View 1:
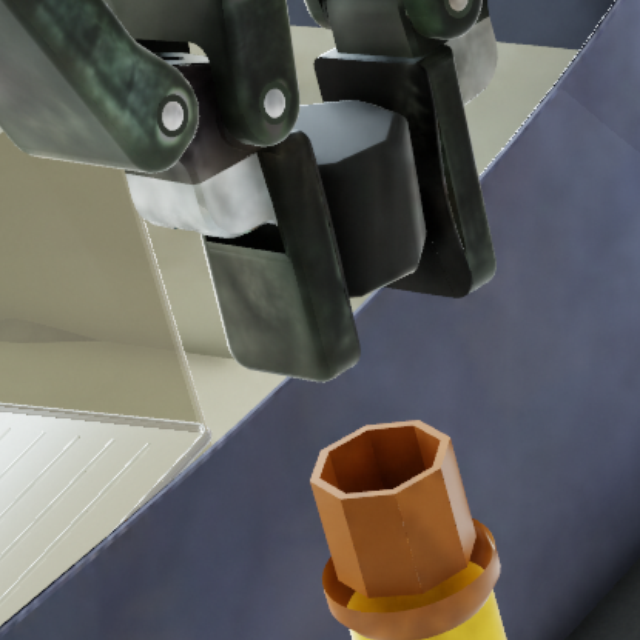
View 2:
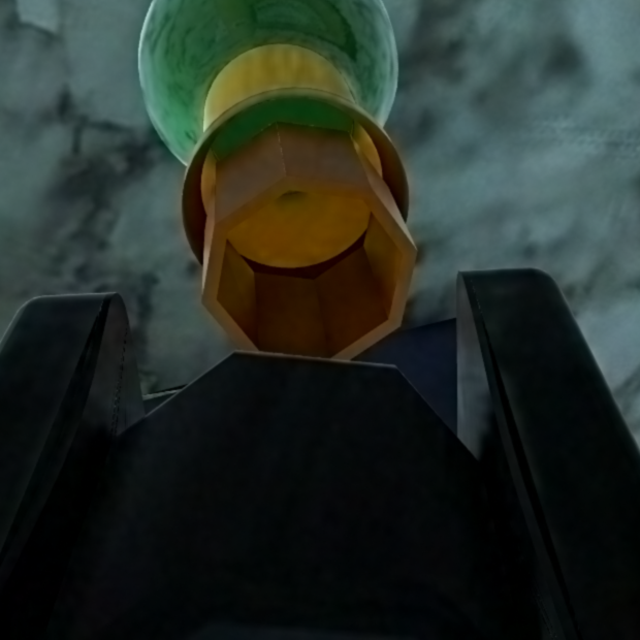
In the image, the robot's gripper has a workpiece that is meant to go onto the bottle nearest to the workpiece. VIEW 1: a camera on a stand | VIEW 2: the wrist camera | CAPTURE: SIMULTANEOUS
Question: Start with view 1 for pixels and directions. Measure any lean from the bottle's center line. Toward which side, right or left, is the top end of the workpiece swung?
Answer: right
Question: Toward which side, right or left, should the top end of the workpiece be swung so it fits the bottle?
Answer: left
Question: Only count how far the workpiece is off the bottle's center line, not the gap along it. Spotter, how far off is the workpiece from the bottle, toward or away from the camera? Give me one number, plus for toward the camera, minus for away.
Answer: -3.8 mm
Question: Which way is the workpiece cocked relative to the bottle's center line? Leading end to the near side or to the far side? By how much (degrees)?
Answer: 3° to the near side
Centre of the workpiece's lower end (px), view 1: (340, 266)
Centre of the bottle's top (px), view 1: (379, 459)
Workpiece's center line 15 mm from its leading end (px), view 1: (323, 174)
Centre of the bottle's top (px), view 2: (310, 276)
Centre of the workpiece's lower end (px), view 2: (294, 509)
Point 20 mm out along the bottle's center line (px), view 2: (332, 389)
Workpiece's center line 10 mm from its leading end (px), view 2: (292, 625)
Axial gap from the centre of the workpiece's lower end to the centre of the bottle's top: 31.4 mm
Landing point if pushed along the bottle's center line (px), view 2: (272, 295)
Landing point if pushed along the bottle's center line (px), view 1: (389, 443)
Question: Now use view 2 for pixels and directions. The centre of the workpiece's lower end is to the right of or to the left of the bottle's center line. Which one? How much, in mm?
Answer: 4.0 mm left
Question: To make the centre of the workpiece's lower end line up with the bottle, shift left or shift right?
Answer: Right
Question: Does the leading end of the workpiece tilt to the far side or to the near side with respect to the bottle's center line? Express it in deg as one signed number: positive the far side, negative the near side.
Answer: 1
